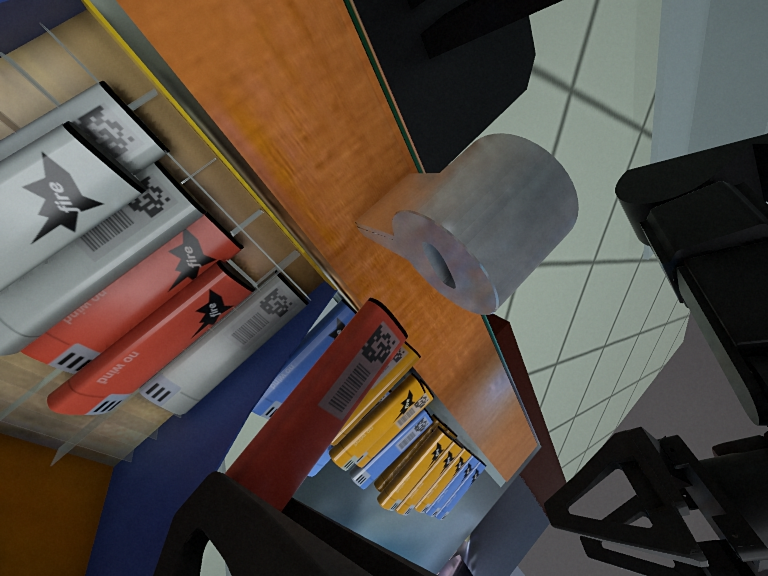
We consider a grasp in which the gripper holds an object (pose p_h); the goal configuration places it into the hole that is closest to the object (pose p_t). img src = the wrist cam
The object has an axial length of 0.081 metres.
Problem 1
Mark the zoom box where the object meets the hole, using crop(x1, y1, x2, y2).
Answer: crop(80, 166, 490, 576)
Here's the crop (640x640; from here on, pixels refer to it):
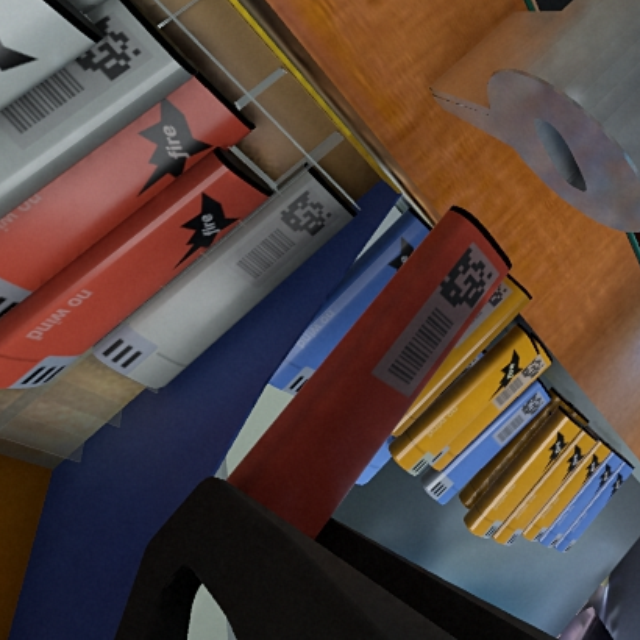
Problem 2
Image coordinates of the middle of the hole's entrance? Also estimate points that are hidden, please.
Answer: (560,156)
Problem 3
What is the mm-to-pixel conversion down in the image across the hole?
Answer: 3.9
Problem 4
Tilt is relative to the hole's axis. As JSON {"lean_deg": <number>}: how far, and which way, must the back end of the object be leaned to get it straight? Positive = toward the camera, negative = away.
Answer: {"lean_deg": -8}
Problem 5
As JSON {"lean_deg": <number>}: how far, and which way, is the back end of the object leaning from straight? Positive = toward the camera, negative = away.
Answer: {"lean_deg": 8}
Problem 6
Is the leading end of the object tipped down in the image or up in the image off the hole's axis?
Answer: up
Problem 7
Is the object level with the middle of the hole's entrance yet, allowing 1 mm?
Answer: no
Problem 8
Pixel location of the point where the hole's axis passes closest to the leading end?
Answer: (481,234)
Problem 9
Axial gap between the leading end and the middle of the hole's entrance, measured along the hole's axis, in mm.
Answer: 29 mm
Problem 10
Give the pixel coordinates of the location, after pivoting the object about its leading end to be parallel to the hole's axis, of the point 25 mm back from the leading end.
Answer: (408,310)
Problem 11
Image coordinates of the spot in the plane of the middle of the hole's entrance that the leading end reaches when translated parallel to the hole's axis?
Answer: (563,158)
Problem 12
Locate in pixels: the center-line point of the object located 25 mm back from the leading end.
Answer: (418,321)
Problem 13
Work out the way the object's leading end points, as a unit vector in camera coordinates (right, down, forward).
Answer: [0.60, -0.74, 0.31]
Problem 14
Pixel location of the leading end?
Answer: (483,237)
